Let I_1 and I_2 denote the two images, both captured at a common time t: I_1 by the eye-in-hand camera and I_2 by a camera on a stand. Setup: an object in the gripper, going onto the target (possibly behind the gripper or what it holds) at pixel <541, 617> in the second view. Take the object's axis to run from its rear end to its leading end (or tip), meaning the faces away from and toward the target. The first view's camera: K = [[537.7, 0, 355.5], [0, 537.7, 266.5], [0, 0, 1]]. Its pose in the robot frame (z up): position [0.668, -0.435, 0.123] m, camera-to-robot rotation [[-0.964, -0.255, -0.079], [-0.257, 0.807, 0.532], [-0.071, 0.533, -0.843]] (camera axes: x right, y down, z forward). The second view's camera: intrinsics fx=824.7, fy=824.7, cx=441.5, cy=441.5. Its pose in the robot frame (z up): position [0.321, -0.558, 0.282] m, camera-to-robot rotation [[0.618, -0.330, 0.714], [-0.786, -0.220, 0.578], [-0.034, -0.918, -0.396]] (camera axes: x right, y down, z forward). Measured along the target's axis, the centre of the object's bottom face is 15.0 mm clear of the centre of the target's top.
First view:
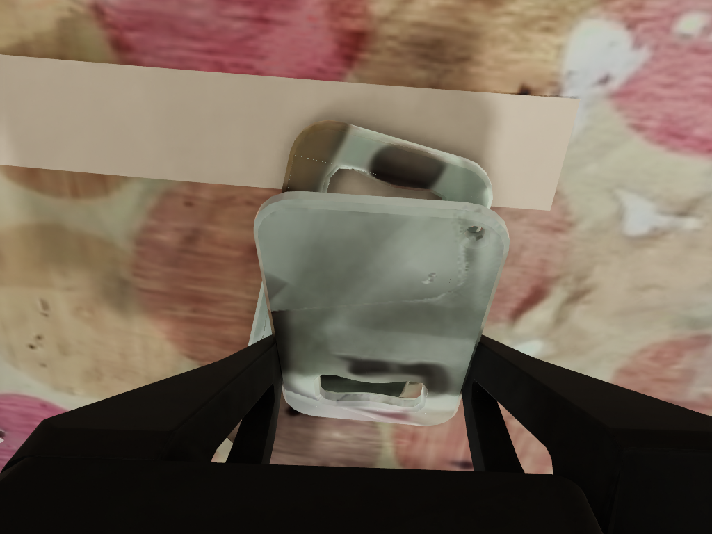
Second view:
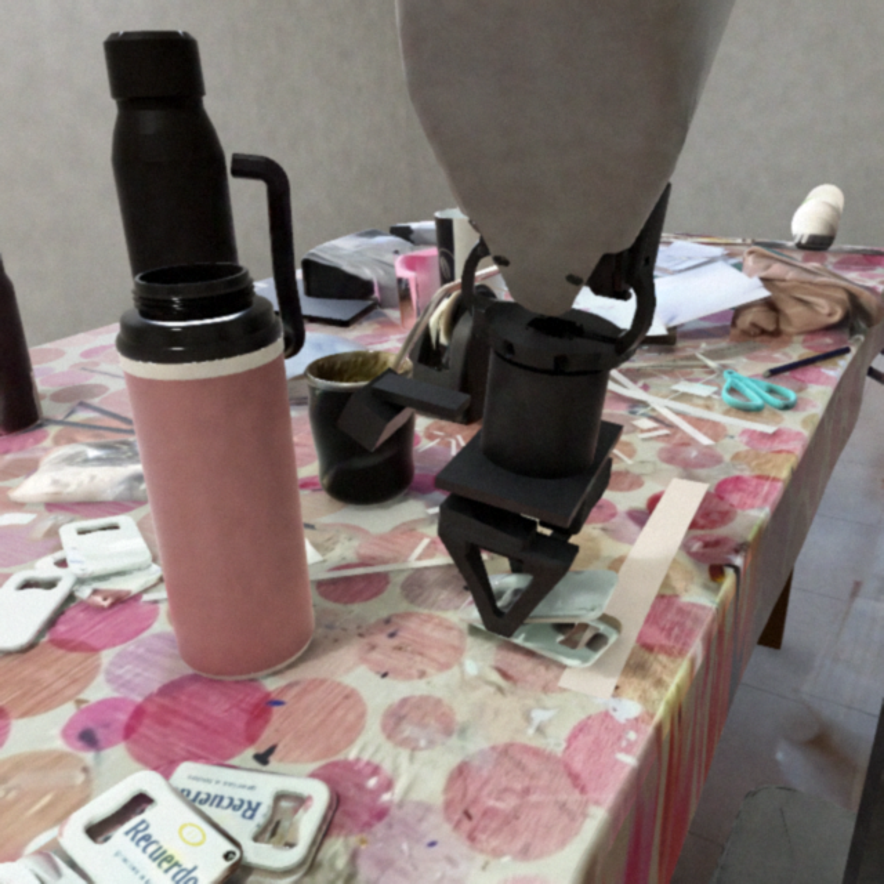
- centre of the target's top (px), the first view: (356, 290)
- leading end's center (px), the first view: (374, 326)
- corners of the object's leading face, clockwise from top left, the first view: (250, 183), (518, 201), (451, 416), (288, 401)
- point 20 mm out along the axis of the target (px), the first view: (349, 338)
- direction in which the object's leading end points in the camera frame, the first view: [0.09, -0.74, 0.67]
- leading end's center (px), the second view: (538, 599)
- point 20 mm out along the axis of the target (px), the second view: (541, 586)
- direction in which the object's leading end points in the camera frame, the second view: [0.27, 0.93, 0.26]
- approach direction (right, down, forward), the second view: [0.03, 0.92, 0.40]
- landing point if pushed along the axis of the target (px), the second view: (538, 622)
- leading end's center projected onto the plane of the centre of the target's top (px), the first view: (376, 291)
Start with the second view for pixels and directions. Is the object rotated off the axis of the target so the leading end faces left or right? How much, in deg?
right, 15 degrees
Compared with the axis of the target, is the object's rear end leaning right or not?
no
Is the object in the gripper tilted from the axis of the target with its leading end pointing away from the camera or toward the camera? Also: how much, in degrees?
toward, 6 degrees
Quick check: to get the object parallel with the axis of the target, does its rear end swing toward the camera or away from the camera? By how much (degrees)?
toward, 6 degrees
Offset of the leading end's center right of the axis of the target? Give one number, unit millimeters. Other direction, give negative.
-2
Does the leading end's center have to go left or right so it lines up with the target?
right
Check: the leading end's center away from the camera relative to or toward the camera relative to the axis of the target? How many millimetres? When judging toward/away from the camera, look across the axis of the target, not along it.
toward, 5 mm
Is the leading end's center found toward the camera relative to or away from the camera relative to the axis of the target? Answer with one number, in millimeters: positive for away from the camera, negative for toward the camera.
-5
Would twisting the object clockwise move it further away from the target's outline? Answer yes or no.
No
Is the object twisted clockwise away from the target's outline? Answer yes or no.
No
